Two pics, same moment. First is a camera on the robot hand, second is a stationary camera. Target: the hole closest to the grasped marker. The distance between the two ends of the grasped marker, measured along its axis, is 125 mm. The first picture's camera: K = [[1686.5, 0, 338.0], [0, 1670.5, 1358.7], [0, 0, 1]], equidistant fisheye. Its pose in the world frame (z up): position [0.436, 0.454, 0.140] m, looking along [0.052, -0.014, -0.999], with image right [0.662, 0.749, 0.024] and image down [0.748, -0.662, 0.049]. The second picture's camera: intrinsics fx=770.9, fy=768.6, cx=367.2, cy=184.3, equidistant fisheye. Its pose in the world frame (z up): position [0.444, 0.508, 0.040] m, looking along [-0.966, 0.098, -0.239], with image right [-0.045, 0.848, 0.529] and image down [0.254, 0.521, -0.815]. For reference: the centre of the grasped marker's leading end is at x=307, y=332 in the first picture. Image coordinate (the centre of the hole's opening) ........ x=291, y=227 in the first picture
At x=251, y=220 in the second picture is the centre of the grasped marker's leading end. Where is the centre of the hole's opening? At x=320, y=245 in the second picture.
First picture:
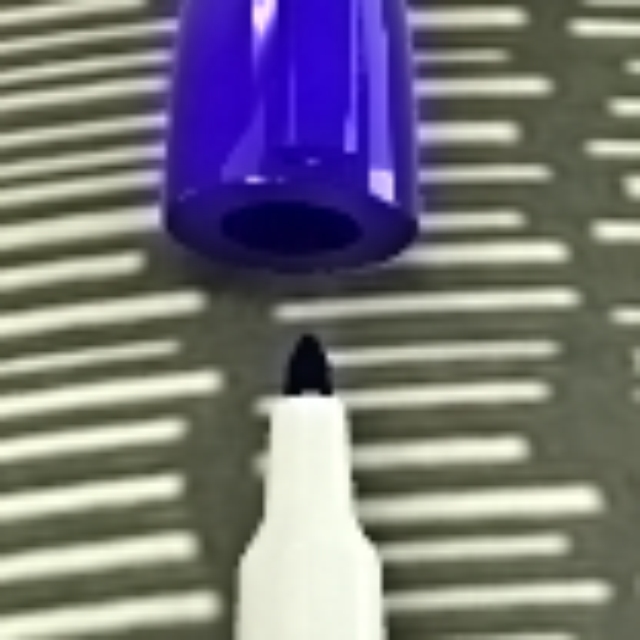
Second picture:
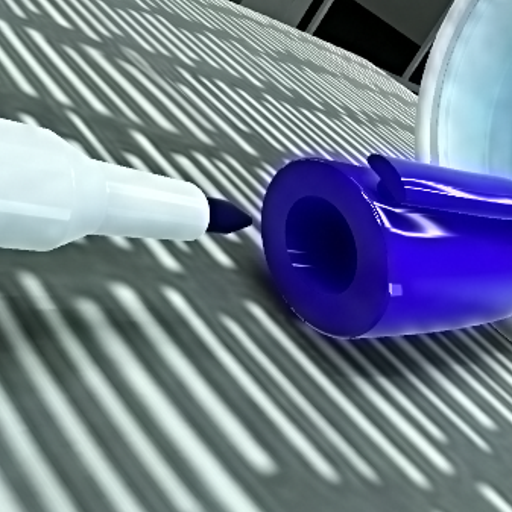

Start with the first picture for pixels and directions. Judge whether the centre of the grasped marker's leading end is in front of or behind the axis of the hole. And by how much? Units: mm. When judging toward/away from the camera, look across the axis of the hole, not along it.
in front, 3.1 mm

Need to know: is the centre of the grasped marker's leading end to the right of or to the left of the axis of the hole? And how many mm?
right, 1.5 mm

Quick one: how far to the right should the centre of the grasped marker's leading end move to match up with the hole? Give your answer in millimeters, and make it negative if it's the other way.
-1.5

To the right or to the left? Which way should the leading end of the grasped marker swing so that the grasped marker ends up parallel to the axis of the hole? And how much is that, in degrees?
right, 1 degree

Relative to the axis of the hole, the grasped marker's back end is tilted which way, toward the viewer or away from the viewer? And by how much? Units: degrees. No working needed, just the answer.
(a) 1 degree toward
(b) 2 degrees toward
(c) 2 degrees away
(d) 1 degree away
b
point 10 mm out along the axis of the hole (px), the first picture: x=290, y=318
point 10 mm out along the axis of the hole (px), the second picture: x=253, y=239
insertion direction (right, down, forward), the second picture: [0.62, 0.11, 0.78]
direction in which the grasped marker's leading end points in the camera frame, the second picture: [0.59, 0.14, 0.79]
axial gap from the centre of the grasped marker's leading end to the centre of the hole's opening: 13.2 mm
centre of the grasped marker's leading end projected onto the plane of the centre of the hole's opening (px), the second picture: x=343, y=230
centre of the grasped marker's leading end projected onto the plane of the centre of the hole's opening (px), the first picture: x=309, y=209

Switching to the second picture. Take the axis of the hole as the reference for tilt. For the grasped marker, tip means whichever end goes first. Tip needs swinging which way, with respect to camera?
Toward the camera.

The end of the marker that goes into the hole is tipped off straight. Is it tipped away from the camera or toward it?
away
